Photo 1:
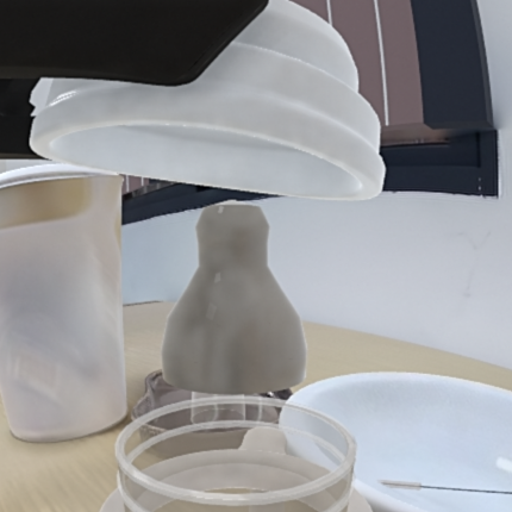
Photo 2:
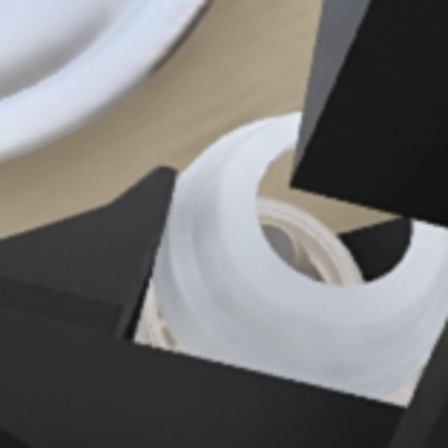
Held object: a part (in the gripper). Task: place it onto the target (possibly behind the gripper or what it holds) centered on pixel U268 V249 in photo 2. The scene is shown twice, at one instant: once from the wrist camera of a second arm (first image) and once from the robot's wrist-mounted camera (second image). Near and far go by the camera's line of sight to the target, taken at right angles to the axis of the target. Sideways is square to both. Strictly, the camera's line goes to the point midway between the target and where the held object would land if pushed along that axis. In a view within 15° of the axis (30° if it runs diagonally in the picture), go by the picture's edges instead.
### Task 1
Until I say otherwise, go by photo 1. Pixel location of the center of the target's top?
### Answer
(232, 204)
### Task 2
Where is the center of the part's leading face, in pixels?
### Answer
(205, 166)
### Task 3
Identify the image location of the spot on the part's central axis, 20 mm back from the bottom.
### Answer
(225, 53)
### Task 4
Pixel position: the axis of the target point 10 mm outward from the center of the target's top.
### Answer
(231, 147)
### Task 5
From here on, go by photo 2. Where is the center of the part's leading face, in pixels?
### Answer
(303, 269)
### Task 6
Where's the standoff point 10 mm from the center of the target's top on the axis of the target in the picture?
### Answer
(276, 234)
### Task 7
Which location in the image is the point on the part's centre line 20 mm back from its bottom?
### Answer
(332, 219)
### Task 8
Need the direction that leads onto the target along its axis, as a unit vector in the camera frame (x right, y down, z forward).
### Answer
[-0.16, 0.24, 0.96]
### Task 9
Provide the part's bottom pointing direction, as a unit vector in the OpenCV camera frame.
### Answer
[-0.22, 0.39, 0.89]
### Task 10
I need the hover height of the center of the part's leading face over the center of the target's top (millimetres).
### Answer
5 mm
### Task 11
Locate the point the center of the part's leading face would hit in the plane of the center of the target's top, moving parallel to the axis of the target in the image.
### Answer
(297, 277)
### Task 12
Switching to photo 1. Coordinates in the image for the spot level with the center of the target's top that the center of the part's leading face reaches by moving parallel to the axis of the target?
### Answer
(206, 199)
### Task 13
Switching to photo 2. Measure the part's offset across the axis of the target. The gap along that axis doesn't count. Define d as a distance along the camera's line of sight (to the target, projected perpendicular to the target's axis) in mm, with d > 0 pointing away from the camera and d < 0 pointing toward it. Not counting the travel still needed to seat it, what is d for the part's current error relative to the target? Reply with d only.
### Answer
-1
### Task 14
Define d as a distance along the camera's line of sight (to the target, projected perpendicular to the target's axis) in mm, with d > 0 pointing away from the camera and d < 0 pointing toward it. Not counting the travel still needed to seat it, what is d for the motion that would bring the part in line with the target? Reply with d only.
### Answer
1
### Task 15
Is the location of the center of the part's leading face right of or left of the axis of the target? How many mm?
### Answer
right, 7 mm
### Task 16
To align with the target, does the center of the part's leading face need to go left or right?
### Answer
left
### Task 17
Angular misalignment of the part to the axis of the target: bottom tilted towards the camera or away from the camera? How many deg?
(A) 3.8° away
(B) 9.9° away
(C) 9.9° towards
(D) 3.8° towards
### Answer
C
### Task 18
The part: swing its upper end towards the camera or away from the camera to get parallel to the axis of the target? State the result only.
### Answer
towards
